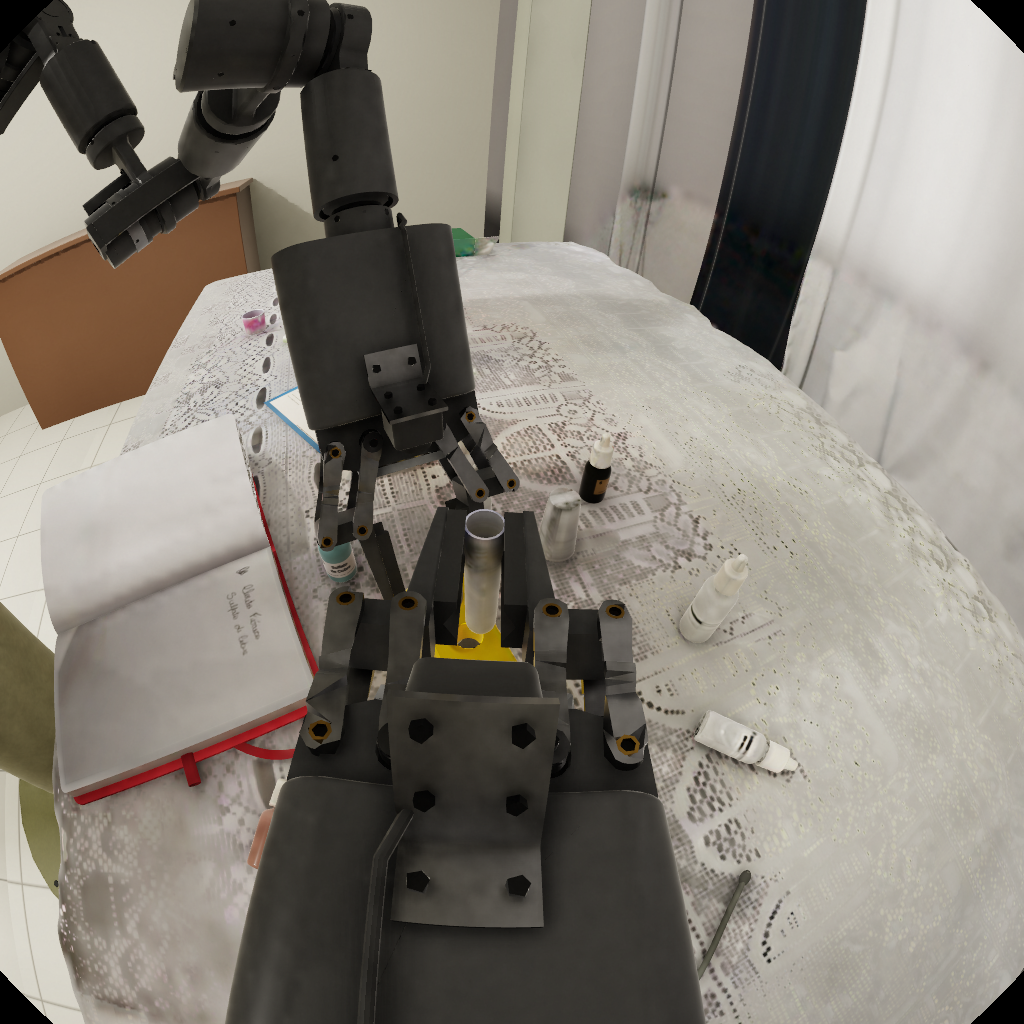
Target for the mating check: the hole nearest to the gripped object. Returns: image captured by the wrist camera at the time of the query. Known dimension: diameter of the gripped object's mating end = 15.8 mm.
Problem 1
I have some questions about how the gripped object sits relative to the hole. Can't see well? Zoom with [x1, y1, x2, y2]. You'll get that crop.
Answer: [400, 560, 550, 710]
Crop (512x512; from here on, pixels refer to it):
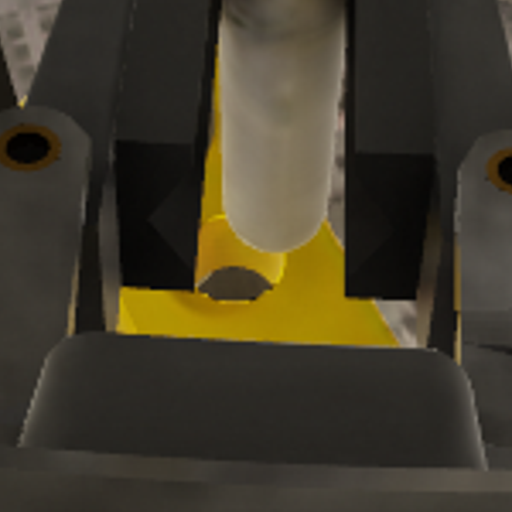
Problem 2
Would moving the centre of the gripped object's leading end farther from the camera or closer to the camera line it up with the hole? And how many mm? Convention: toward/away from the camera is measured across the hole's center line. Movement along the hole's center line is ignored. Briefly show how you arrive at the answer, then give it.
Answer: Lower end at [274, 220], hole at [233, 257]
Gap along the axis ≈ 18.4 mm
Pushed straight in, it lands at [272, 277]
Its miss has a component of 18.9 px closer to the camera
Scale that way ≈ 5.36 px/mm
Offset = 18.9 / 5.36 = 3.5 mm
Answer: 3.5 mm farther
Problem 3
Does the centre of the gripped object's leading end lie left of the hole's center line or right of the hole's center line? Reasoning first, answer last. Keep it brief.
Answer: Lower end at [274, 220], hole at [233, 257]
Gap along the axis ≈ 18.4 mm
Pushed straight in, it lands at [272, 277]
Its miss has a component of 39.3 px right
Scale that way ≈ 6.16 px/mm
Offset = 39.3 / 6.16 = 6.4 mm
Answer: Right
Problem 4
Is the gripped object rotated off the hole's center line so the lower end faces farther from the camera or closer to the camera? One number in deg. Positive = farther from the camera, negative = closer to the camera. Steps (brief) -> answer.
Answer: Lower end at [274, 220]
50 mm back along its center line: [283, 16]
If it were straight, that would be at [282, 24]
The difference has a component of 7.6 px farther from the camera
At about 6.21 px/mm, that's 7.6 / 6.21 = 1.2 mm
Its back end leans asin(1.2 / 50) = 1° that way, so its lower end points closer to the camera
Answer: -1
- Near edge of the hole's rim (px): [232, 301]
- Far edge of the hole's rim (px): [234, 215]
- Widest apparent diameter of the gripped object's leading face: 87 px
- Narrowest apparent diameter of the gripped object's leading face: 73 px
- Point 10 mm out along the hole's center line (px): [233, 227]
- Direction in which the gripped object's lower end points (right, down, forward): [-0.08, 0.71, 0.70]
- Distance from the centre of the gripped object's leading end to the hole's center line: 7.3 mm
